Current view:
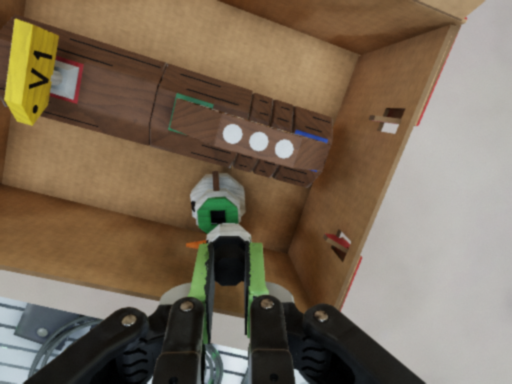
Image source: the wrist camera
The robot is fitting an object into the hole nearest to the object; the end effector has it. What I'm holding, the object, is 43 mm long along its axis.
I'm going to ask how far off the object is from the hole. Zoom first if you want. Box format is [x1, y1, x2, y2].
[170, 180, 270, 280]
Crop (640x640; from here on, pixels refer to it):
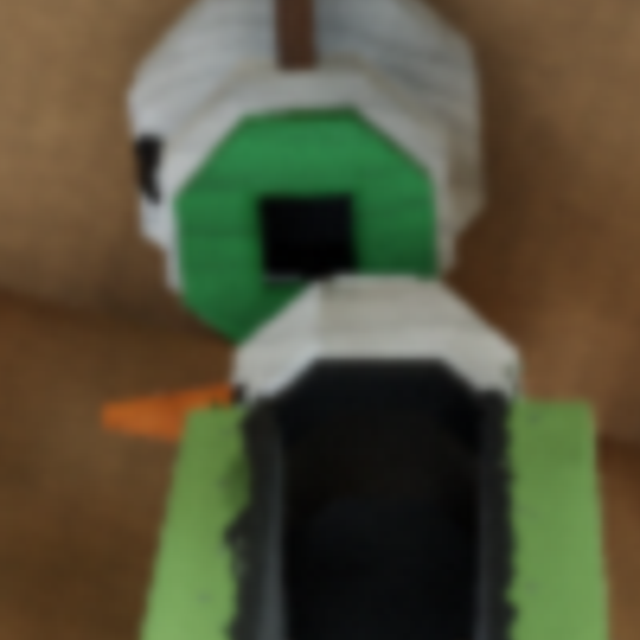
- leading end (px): [374, 298]
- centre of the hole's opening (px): [307, 244]
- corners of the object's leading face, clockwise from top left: [339, 267], [411, 268], [409, 329], [338, 329]
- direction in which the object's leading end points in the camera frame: [-0.08, -0.42, 0.91]
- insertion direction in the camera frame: [-0.11, -0.26, 0.96]
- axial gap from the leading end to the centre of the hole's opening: 6.5 mm
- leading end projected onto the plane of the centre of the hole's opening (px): [373, 274]

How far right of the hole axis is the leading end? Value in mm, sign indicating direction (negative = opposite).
+6.2

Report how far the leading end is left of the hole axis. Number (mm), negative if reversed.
-6.2

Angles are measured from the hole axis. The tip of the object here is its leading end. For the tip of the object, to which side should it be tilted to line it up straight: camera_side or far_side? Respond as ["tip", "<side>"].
["tip", "far_side"]

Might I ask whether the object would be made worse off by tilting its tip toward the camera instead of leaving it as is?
Yes

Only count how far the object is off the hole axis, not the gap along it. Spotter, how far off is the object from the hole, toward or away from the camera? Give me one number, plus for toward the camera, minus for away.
-3.3 mm

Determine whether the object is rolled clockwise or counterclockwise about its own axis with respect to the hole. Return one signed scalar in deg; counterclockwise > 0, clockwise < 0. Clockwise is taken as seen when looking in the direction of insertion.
-5
